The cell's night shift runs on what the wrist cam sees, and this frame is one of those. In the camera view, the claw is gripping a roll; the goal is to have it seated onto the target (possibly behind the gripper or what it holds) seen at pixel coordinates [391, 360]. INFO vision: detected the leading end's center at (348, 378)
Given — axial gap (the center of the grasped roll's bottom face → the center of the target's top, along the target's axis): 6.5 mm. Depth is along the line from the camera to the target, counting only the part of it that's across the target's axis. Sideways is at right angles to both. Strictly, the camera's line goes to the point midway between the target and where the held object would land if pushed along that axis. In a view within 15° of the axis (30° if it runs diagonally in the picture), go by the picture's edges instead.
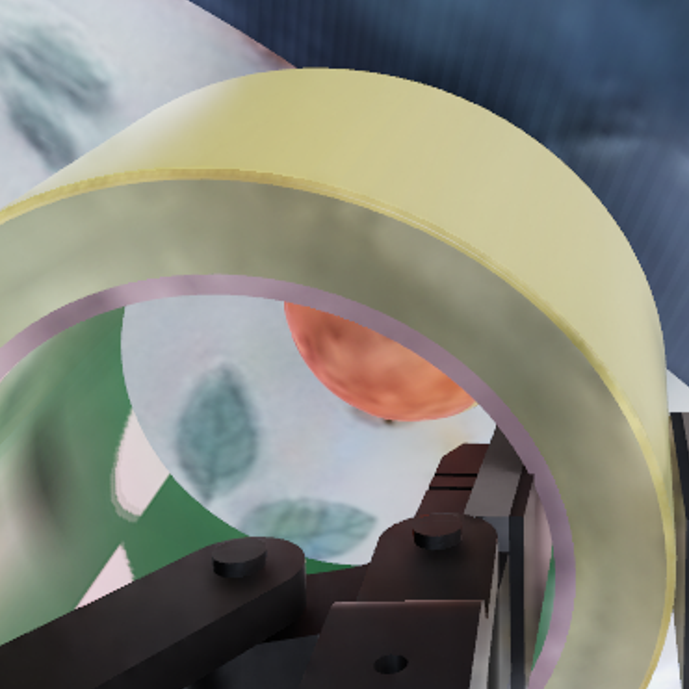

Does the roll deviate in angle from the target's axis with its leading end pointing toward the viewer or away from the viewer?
Away

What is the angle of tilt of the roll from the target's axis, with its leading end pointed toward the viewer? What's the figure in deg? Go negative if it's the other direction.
-4.8
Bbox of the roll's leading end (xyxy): [31, 67, 666, 633]
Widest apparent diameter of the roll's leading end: 645 px
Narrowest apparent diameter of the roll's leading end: 553 px
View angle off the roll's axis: 32.5 degrees
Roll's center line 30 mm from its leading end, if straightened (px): (296, 502)
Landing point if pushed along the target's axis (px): (357, 356)
